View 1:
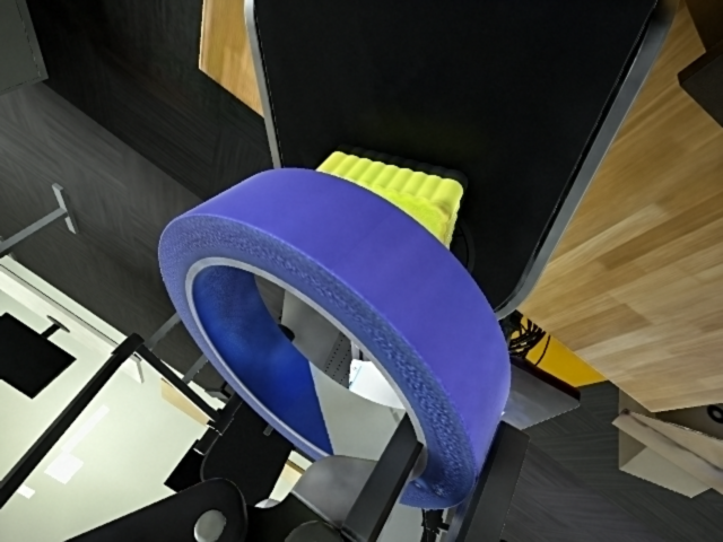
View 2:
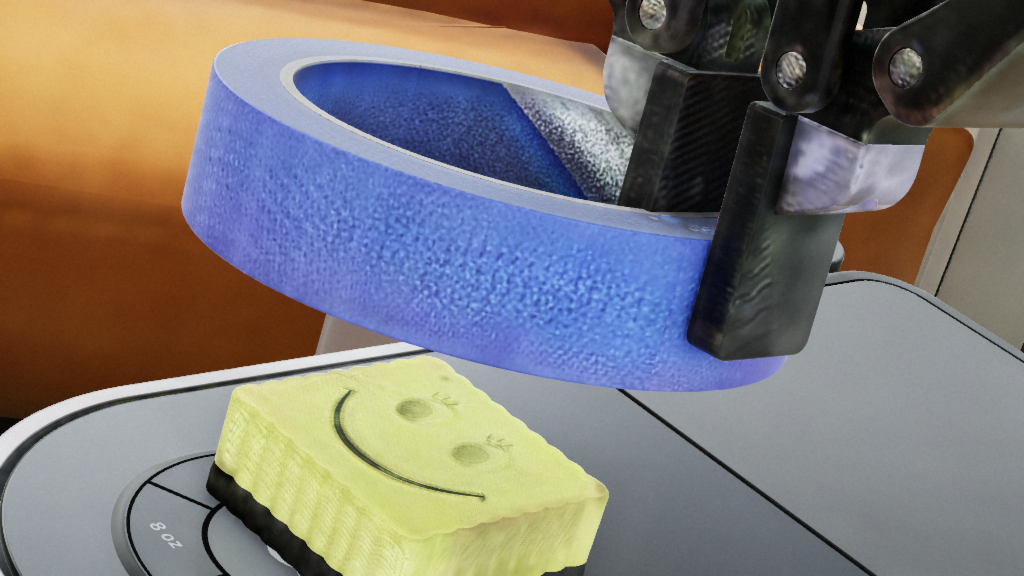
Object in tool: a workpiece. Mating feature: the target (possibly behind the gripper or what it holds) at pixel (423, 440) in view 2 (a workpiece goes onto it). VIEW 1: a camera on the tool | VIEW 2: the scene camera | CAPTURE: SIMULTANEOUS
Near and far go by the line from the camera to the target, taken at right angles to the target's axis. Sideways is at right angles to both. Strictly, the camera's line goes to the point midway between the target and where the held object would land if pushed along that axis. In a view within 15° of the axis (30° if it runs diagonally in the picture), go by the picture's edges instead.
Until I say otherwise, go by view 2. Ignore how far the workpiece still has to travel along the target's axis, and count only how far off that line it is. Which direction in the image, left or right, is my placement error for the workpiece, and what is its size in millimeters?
Right, 2 mm
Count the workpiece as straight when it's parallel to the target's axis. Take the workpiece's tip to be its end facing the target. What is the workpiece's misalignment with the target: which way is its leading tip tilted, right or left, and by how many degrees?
Right, 2.1 degrees
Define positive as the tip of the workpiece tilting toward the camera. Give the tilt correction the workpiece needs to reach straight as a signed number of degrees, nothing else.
-8.3
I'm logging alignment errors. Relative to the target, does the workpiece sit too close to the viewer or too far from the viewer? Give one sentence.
It sits too close to the viewer.
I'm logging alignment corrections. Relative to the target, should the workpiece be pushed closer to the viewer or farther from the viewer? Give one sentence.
It should be pushed farther from the viewer.
